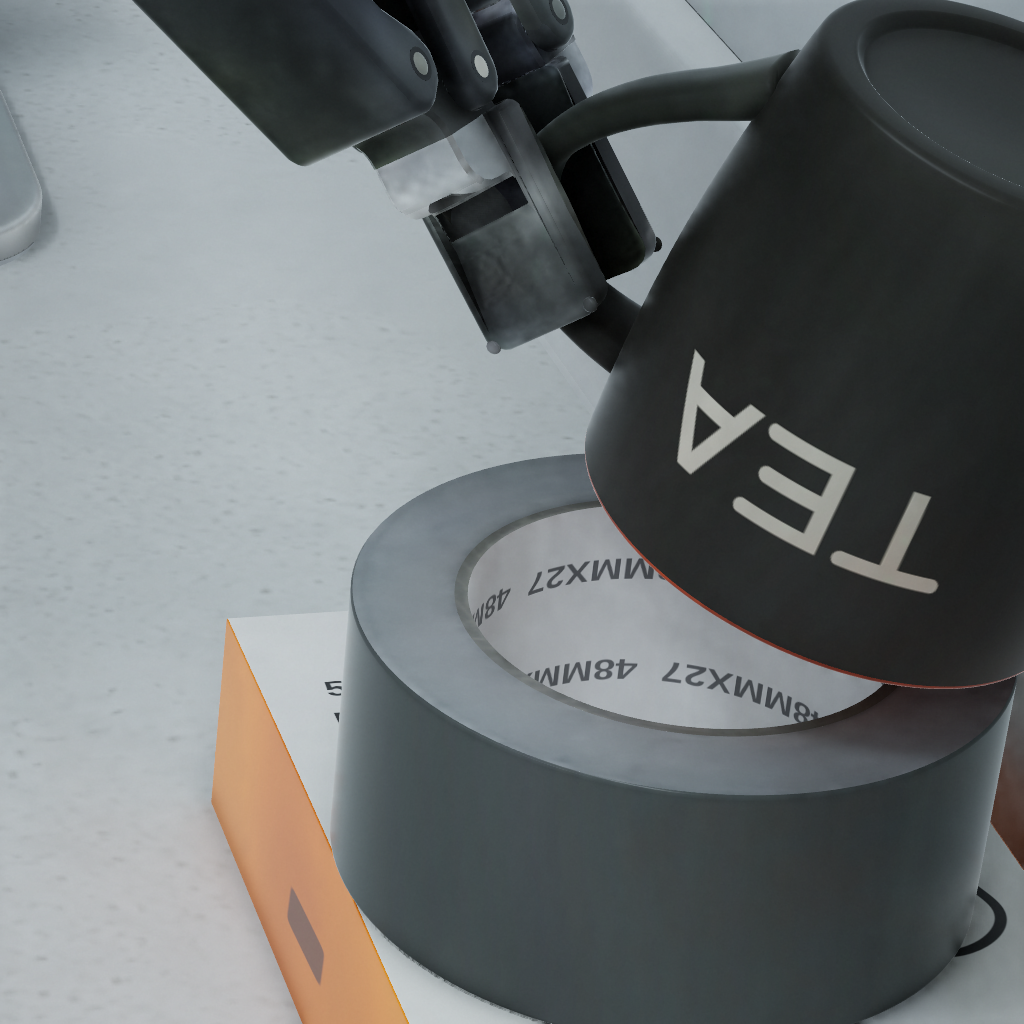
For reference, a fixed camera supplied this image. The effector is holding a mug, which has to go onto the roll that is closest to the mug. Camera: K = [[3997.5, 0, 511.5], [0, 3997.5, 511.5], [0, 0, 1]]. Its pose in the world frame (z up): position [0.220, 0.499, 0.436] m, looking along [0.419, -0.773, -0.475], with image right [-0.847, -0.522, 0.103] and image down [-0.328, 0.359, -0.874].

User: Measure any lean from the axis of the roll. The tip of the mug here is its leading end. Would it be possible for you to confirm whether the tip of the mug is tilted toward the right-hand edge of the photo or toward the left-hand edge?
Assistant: It is tilted toward the left-hand edge.
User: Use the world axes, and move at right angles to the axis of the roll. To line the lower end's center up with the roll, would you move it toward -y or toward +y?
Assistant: +y
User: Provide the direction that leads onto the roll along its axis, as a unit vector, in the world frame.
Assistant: [0.00, 0.00, -1.00]
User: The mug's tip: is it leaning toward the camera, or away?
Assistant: away
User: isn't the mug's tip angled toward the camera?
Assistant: no
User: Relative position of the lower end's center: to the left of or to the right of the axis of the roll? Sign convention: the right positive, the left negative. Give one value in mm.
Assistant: 21.2
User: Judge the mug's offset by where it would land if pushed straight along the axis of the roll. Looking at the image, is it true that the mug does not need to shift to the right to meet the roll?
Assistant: Yes
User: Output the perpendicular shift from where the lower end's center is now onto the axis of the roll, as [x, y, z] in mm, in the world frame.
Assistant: [18.2, 11.1, 0.0]
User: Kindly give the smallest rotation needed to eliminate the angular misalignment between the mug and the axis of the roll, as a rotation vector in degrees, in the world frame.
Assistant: [-3, 14, 0]
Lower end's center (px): (822, 527)
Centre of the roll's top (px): (685, 610)
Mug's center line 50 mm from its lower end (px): (936, 289)
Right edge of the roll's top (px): (1022, 662)
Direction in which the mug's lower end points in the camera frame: [-0.34, 0.79, 0.52]
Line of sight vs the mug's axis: 61 degrees
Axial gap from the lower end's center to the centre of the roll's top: 18.9 mm
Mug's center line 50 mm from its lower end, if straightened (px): (865, 264)
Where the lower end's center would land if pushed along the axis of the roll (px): (807, 622)
